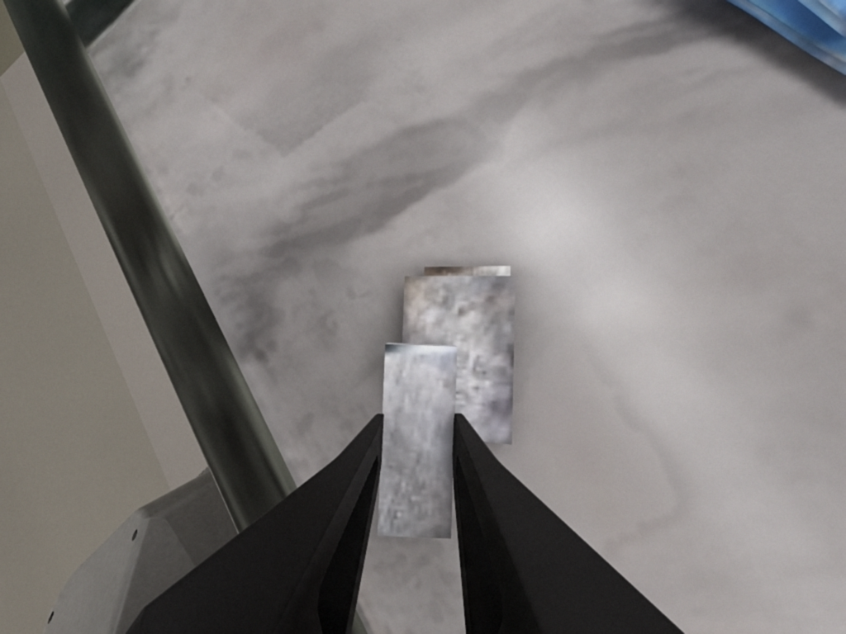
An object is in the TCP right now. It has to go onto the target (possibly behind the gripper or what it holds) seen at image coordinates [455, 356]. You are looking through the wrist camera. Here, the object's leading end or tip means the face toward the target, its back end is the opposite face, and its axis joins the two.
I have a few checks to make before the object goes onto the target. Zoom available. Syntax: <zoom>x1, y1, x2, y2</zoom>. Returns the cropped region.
<zoom>130, 170, 590, 630</zoom>
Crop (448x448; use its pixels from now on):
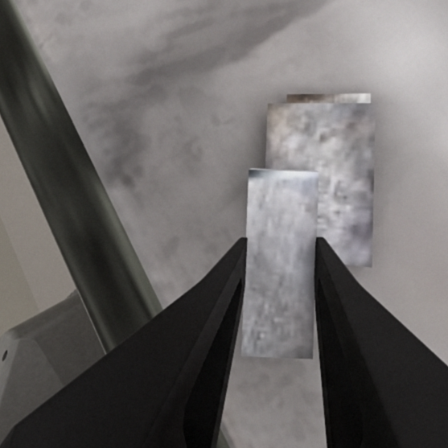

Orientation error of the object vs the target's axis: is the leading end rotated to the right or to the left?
left

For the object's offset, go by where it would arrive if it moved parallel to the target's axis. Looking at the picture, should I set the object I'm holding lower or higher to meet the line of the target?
higher
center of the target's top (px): [317, 181]
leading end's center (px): [280, 255]
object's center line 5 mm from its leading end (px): [280, 260]
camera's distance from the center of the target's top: 12.5 cm
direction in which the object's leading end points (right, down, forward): [0.01, 0.03, 1.00]

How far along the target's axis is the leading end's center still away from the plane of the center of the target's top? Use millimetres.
Can't tell exactly from nearly end-on: probably 9 to 22 mm. A look from the side would help.
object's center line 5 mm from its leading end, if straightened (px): [278, 259]
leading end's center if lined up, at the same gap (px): [315, 184]
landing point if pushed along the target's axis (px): [285, 246]
